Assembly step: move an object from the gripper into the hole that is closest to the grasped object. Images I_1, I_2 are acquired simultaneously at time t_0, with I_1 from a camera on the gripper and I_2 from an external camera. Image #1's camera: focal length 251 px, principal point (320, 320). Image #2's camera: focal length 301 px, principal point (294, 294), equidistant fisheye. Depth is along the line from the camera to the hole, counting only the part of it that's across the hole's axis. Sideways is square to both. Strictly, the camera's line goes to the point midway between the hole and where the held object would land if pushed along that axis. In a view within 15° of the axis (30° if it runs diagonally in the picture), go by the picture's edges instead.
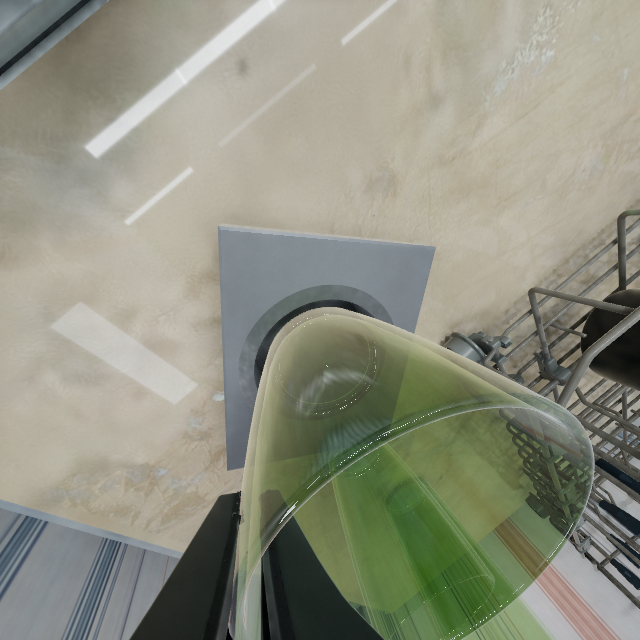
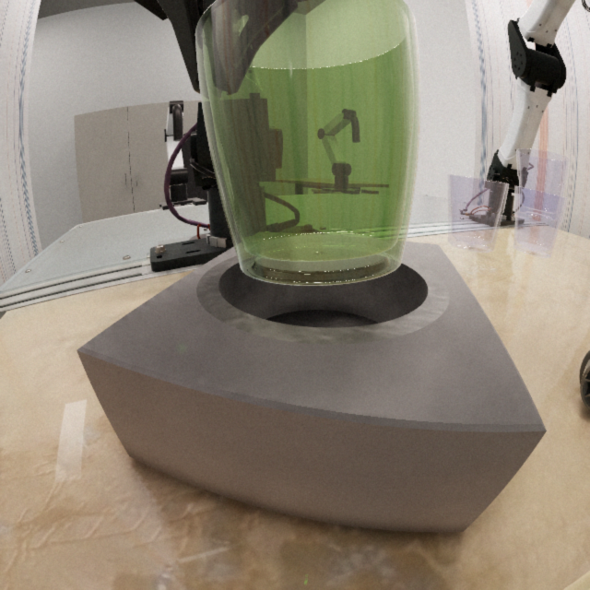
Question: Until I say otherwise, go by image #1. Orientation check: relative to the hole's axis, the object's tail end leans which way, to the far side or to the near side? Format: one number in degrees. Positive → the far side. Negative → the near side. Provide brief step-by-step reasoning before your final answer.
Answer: Leading end at (324, 361)
50 mm back along its center line: (360, 425)
If it were straight, that would be at (367, 429)
The difference has a component of 6.8 px to the near side
At about 1.86 px/mm, that's 6.8 / 1.86 = 3.7 mm
Its tail end leans asin(3.7 / 50) = 4° that way, so its leading end points to the far side
=> -4
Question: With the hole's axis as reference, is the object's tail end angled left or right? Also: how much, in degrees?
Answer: left, 1°
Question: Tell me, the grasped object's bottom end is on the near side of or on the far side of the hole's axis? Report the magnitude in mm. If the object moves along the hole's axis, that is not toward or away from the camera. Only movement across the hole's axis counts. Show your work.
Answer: Image #1: leading end at (324, 361), hole at (324, 365)
Image #2: leading end at (320, 261), hole at (323, 275)
Let g be the gap along the axis, d the offset away from image #1's camera, and s the offset to the right in image #1
s ≈ 1.0 mm
In image #1 it looks -2.1 mm out along the axis: 0.6 g + 0.8 d = -2.1
In image #2 it looks 5.2 mm out along the axis: 0.94 g - 0.32 d + 0.14 s = 5.2
Solving: g = 3.6 mm, d = -5.3 mm
=> near side, 5.3 mm
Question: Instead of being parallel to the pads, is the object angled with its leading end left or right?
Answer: left
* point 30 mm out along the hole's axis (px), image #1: (345, 399)
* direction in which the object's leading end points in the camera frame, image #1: [-0.25, -0.31, 0.92]
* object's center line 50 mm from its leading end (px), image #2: (314, 130)
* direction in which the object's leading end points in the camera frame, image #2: [0.06, 0.93, 0.35]
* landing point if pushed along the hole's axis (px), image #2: (320, 270)
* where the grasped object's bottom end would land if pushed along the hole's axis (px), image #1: (322, 357)
